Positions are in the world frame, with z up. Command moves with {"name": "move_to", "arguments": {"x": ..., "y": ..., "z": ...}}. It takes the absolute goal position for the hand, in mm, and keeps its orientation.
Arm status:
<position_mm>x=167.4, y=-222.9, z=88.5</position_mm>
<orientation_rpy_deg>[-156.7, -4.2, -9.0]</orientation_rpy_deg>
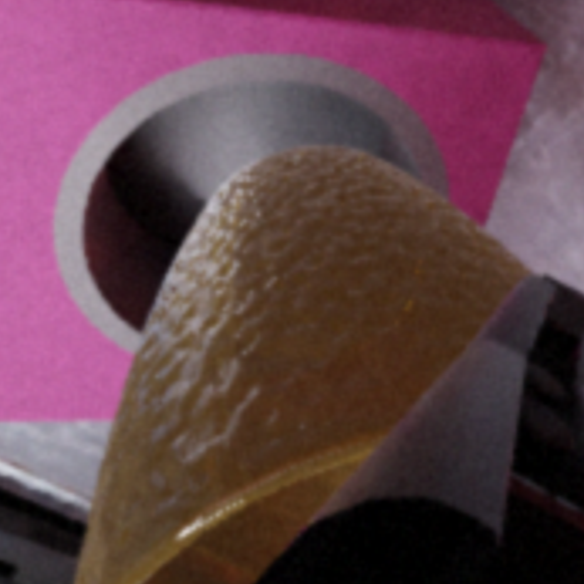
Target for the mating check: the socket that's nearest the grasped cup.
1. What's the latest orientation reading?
[-156.7, -4.2, -9.0]
